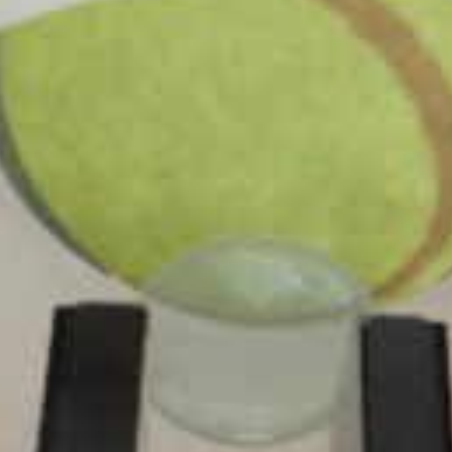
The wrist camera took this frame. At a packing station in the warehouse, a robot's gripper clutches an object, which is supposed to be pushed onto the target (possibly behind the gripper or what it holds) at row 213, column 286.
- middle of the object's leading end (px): [254, 321]
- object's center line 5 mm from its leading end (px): [254, 361]
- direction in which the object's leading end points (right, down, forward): [-0.08, -0.57, 0.82]
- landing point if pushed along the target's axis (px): [254, 174]
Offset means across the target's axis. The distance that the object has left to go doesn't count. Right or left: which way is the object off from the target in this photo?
It's off to the left.
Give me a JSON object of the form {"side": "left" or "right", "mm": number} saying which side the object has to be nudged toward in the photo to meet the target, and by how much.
{"side": "right", "mm": 3.1}
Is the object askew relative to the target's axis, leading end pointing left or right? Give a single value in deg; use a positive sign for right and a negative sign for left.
0
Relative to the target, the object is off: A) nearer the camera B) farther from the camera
A
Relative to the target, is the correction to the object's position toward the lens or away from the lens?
Away from the lens
